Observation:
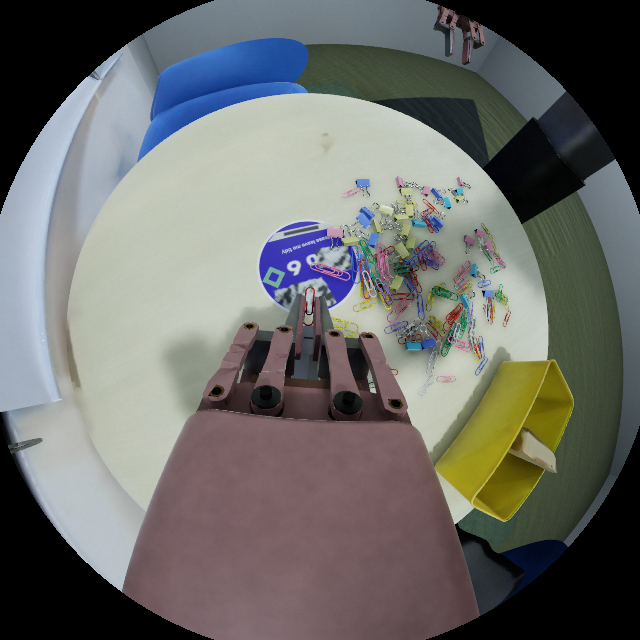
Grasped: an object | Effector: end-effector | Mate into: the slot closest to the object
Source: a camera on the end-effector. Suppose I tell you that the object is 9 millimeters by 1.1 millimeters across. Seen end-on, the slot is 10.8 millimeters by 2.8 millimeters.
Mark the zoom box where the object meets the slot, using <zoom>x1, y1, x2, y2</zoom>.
<zoom>270, 260, 370, 360</zoom>
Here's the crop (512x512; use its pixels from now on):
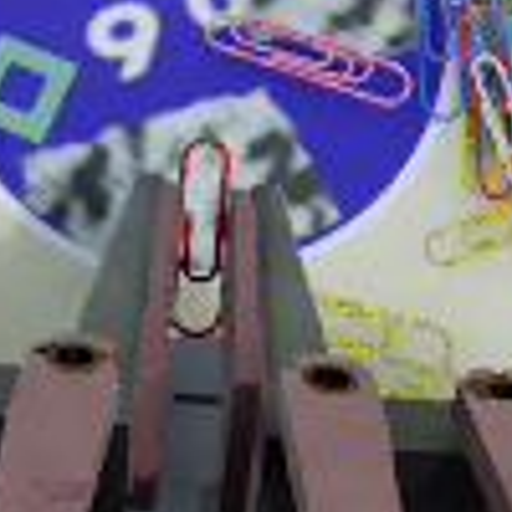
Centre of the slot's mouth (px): (205,399)
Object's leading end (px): (194,337)
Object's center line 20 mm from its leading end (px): (204,222)
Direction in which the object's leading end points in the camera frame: [-0.10, 0.89, 0.45]
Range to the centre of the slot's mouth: 19.3 cm
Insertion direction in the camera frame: [-0.11, 0.89, 0.45]
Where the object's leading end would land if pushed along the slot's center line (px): (188,393)

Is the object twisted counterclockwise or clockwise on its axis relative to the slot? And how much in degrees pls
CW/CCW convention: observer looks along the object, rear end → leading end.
Hard to tell from this view: somewhere between 15° clockwise and 26° counterclockwise. A closer look or another angle would help.

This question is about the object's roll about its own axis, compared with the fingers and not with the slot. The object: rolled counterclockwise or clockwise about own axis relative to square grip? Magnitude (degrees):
Unclear from this view: probably between 12° clockwise and 29° counterclockwise. A closer look or another angle would help.

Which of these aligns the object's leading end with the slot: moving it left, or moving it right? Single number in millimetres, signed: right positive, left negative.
+3

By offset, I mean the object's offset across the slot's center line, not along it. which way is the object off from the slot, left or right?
left

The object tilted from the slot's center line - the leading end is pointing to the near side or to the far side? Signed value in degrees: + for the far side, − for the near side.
0
